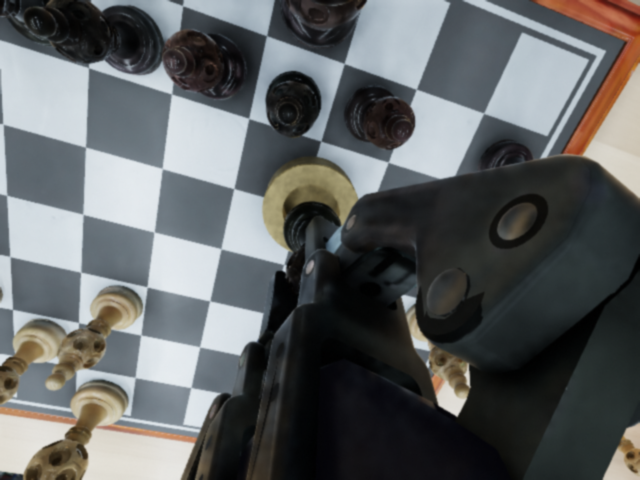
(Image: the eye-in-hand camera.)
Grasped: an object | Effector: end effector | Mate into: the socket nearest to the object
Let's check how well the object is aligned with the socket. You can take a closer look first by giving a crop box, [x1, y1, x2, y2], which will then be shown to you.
[270, 160, 370, 260]
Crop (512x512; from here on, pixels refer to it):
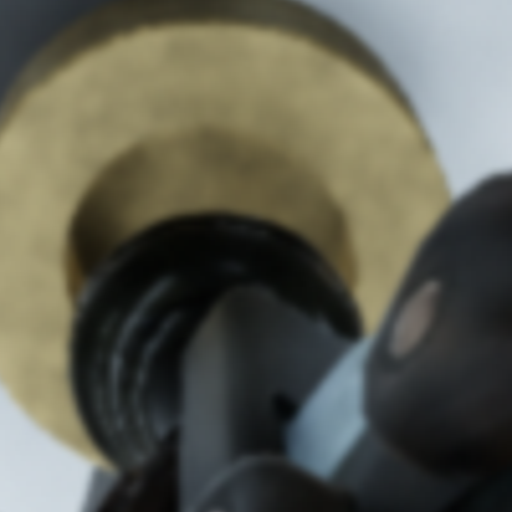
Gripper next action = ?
Move the object 2.6 mm towards the camera. Then guide it straight in.
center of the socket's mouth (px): [211, 269]
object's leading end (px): [219, 347]
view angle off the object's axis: 23 deg
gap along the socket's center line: 15.1 mm
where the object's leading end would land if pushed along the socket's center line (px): [215, 292]
